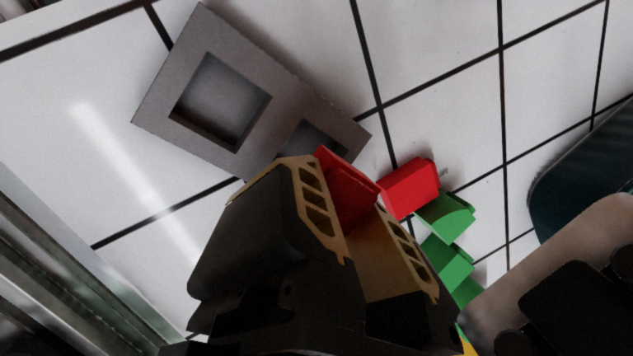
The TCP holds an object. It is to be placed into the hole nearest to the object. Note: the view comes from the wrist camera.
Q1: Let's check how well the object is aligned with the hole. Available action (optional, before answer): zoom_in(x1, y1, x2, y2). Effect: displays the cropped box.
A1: zoom_in(200, 70, 390, 260)
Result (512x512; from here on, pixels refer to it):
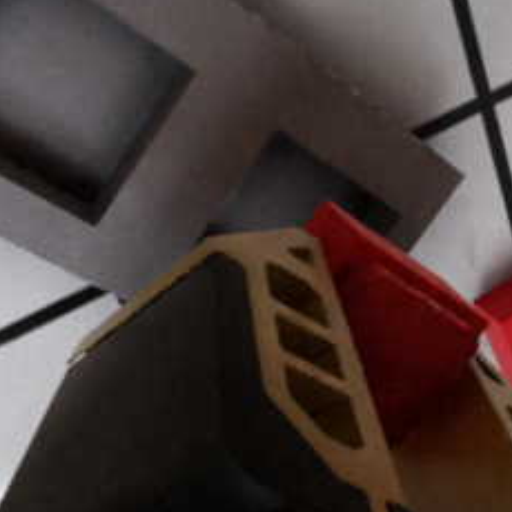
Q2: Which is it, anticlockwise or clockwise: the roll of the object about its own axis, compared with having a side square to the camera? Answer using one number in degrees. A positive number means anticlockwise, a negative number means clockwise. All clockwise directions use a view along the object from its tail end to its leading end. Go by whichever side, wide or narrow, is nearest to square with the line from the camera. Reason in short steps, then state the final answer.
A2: Across its leading end, its midline runs from x=288, y=370 to x=387, y=240
Square to the camera, that would run from x=270, y=356 to x=403, y=257
So it's rolled about 19° anticlockwise
=> 19
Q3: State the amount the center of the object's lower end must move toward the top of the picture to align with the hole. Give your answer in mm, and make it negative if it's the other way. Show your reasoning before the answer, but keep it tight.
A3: Leading end at x=336, y=306, hole at x=293, y=242
Gap along the axis ≈ 27.0 mm
Pushed straight in, it lands at x=295, y=257
Its miss has a component of 15.1 px toward the bottom of the picture
Scale that way ≈ 4.24 px/mm
Offset = 15.1 / 4.24 = 3.6 mm
=> 3.6
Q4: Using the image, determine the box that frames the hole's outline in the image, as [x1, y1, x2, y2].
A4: [176, 126, 402, 343]
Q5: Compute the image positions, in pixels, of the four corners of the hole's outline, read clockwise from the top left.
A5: x=275, y=126, x=402, y=214, x=308, y=343, x=176, y=271
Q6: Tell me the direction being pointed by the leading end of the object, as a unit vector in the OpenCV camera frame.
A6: [-0.30, -0.41, 0.86]
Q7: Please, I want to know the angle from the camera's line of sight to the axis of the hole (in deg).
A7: 26°
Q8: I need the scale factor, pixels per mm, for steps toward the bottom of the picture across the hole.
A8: 4.3
